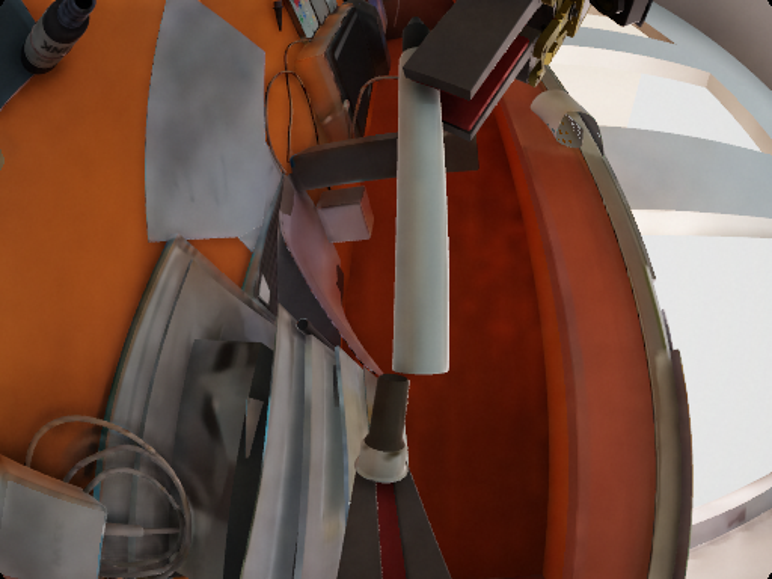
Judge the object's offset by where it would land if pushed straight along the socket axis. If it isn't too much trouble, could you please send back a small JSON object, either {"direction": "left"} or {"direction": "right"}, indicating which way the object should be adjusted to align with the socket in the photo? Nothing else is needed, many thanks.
{"direction": "right"}
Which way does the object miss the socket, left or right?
left
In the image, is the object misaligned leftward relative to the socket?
Yes
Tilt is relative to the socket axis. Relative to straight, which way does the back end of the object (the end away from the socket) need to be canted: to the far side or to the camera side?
Camera side
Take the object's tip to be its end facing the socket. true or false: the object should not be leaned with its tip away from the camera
false
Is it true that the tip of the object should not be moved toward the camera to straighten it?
Yes
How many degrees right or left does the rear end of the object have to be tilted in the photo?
7° right.
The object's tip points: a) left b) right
b
